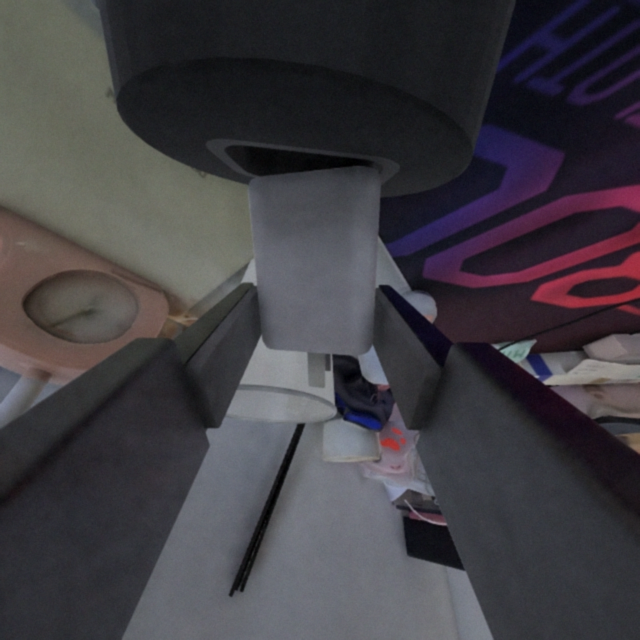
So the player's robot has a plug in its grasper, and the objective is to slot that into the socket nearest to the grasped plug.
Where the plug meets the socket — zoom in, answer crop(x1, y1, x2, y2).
crop(130, 140, 480, 490)
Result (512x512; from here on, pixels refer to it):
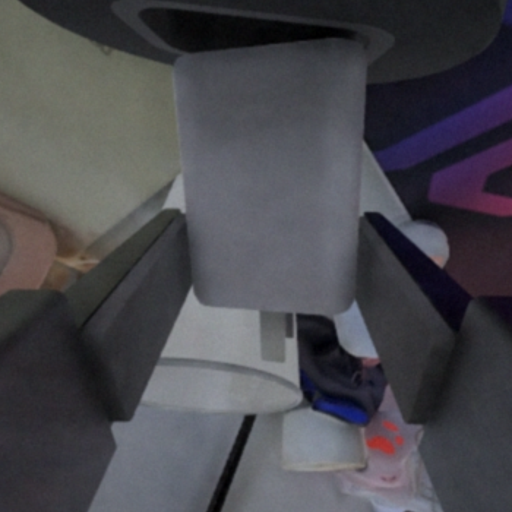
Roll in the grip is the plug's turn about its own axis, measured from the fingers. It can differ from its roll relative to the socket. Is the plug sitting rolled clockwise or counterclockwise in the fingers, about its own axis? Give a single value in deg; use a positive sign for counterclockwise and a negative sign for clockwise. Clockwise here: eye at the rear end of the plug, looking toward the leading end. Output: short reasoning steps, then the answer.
Across its leading end, its midline runs from [192, 70] to [363, 53]
Square in the fingers, that would run from [184, 64] to [360, 60]
So it's rolled about 13° counterclockwise
Answer: 13
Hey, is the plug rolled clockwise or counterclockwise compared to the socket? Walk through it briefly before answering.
Across its leading end, its midline runs from [192, 70] to [363, 53]
Matched to the socket, that would run from [184, 63] to [360, 61]
So it's rolled about 13° counterclockwise
Answer: counterclockwise
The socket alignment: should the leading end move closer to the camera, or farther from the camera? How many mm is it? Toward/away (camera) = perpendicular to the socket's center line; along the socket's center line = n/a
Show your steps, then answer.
Leading end at [272, 62], socket at [258, 44]
Gap along the axis ≈ 3.1 mm
Pushed straight in, it lands at [273, 45]
Its miss has a component of 0.8 px closer to the camera
Scale that way ≈ 1.31 px/mm
Offset = 0.8 / 1.31 = 0.6 mm
Answer: farther, 0.6 mm
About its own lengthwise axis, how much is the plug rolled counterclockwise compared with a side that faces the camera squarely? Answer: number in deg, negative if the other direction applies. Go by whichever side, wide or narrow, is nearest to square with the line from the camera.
13
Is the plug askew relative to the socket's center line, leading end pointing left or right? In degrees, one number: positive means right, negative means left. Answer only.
-6
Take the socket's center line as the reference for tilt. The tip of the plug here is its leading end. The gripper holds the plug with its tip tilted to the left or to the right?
The tip is tilted to the left.
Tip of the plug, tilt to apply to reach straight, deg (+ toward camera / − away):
5°
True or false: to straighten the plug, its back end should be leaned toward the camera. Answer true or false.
false
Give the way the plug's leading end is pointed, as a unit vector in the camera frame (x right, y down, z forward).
[-0.02, -0.96, -0.28]
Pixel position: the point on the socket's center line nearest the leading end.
[257, 61]
